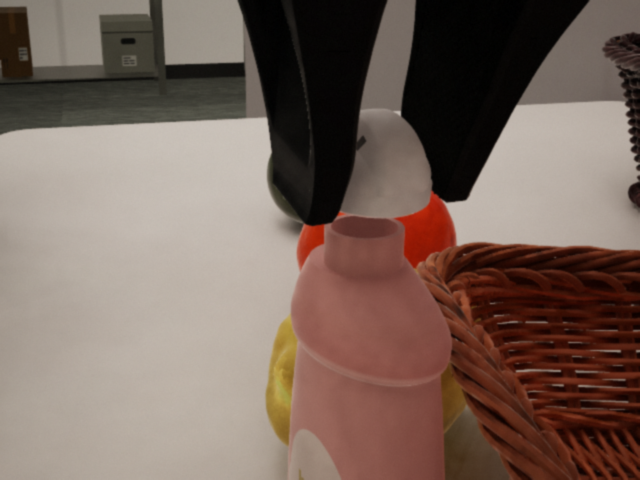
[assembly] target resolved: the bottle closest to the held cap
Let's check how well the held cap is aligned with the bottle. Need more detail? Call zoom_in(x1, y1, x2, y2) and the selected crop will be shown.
zoom_in(220, 50, 460, 290)
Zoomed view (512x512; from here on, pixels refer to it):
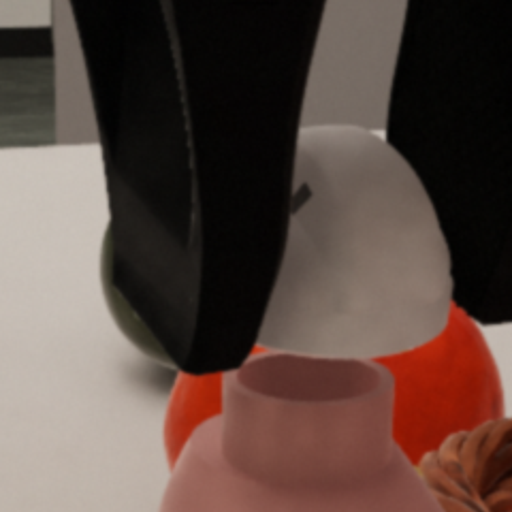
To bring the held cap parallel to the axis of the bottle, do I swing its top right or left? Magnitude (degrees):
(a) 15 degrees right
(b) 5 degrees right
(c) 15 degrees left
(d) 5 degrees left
d
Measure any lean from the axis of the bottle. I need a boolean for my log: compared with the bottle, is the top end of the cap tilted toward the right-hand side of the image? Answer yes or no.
yes
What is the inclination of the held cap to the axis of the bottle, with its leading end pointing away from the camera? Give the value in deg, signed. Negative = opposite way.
5
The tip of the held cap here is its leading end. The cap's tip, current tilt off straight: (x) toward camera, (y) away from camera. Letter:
y
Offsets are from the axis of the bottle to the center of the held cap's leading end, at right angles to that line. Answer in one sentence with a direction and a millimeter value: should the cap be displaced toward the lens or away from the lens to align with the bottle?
It should be displaced 3.6 mm away from the lens.
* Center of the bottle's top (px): (308, 376)
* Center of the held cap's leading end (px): (315, 308)
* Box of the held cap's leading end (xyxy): [184, 260, 446, 363]
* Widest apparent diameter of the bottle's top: 171 px
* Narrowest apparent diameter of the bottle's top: 57 px
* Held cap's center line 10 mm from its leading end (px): (325, 220)
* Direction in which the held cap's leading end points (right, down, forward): [-0.08, 0.90, 0.43]
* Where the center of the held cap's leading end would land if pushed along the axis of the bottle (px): (313, 387)
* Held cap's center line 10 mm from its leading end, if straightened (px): (318, 217)
